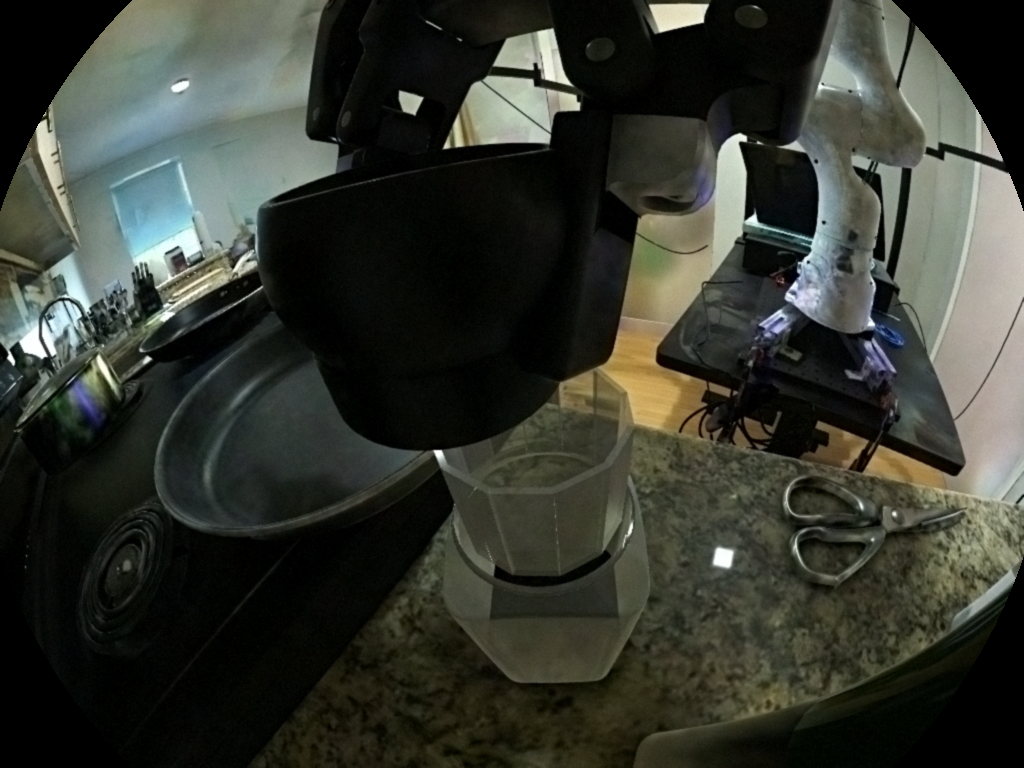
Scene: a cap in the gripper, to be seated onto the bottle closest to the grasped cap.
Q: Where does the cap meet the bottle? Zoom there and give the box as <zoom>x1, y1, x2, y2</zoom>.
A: <zoom>240, 70, 790, 620</zoom>
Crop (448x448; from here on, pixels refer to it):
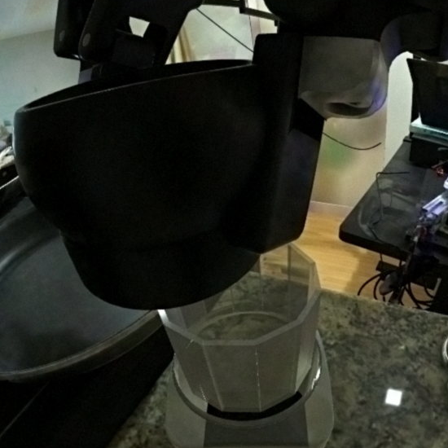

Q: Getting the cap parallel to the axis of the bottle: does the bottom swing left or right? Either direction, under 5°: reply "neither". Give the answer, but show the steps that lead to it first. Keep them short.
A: Bottom at (168, 237)
30 mm back along its center line: (144, 117)
If it were straight, that would be at (139, 116)
The difference has a component of 6.0 px right
At about 4.9 px/mm, that's 6.0 / 4.9 = 1.2 mm
Its top leans asin(1.2 / 30) = 2° that way, so its bottom points left
=> neither

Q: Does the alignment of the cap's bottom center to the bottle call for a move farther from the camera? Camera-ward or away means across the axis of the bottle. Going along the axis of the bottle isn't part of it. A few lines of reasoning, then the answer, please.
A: Bottom at (168, 237), bottle at (235, 278)
Gap along the axis ≈ 10.2 mm
Pushed straight on, it lands at (177, 269)
Its miss has a component of 20.8 px farther from the camera
Scale that way ≈ 2.44 px/mm
Offset = 20.8 / 2.44 = 8.5 mm
=> no

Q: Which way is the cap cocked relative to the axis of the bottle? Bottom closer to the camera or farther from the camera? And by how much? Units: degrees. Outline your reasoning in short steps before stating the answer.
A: If it were straight, the cap would be seen about 60° from end-on
It's seen about 56° from end-on
Its top leans 60 - 56 = 4° closer to the camera, so its bottom points farther from the camera
=> farther, 4°
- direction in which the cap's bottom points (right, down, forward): [0.08, 0.77, 0.64]
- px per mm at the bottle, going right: 4.1
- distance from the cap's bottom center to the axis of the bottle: 16.4 mm
